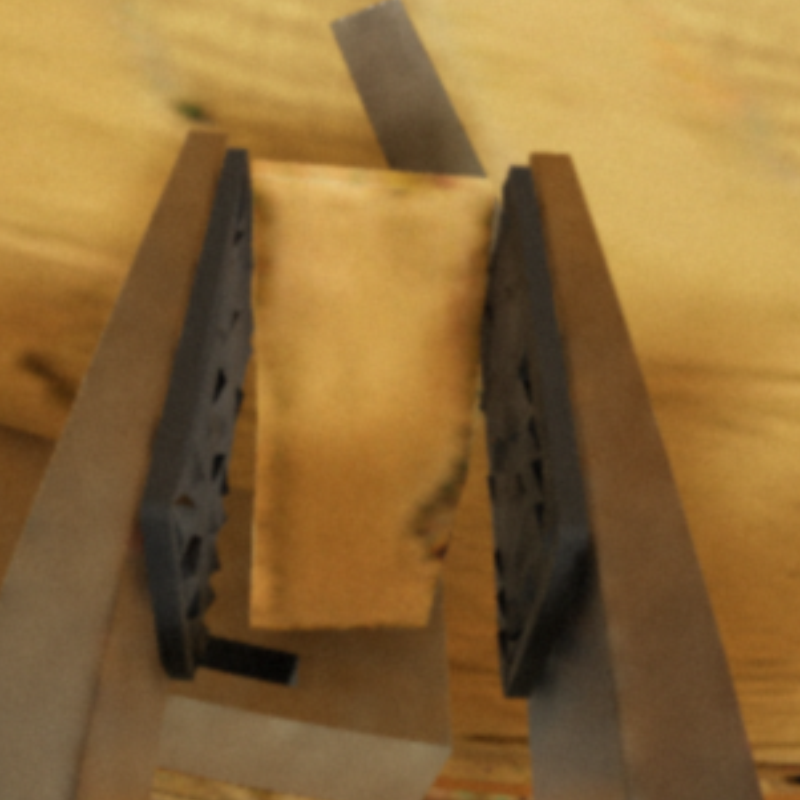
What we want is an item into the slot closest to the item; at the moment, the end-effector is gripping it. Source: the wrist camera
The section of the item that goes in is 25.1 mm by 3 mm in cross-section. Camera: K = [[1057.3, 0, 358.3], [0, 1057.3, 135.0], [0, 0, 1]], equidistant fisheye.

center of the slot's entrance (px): (203, 650)
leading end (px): (338, 622)
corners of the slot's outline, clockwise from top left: (112, 611), (299, 654), (297, 687), (103, 642)
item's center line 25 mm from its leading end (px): (349, 514)
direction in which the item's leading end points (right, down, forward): [-0.07, 0.86, 0.50]
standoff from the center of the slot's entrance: 12.4 mm
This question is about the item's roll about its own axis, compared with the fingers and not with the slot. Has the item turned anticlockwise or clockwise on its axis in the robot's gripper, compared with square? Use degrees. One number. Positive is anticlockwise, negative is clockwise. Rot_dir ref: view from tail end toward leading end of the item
7
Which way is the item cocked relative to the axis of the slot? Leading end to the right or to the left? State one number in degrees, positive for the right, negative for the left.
10
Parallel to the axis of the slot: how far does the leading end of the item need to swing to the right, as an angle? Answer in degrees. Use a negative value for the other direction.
-10
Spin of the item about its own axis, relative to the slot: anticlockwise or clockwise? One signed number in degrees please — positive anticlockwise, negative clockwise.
7
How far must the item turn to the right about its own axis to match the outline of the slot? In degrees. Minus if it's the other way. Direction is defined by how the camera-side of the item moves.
-7
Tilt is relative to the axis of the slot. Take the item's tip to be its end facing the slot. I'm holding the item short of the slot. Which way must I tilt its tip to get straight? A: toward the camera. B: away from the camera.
A
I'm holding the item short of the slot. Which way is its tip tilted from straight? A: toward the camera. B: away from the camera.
B
